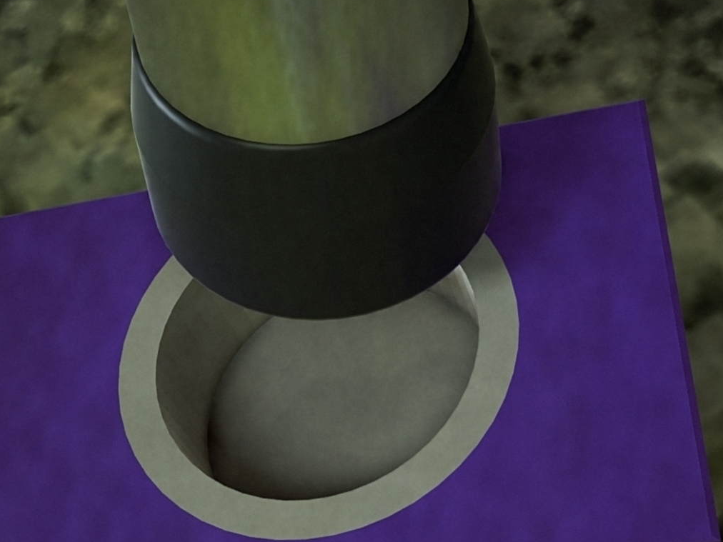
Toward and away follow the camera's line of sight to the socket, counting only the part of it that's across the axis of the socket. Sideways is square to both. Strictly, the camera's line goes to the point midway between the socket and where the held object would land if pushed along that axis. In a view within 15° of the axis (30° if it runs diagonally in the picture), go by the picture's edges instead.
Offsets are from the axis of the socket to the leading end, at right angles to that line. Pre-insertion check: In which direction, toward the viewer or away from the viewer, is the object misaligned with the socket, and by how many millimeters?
Away from the viewer, 2.9 mm

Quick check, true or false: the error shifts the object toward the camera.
False

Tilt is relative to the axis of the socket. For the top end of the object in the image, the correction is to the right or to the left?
left

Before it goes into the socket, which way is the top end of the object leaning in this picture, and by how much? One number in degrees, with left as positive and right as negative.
-10°

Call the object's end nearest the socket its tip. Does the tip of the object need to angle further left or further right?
Further right

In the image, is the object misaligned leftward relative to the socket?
No

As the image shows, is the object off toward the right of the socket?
Yes

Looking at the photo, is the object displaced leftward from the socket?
No
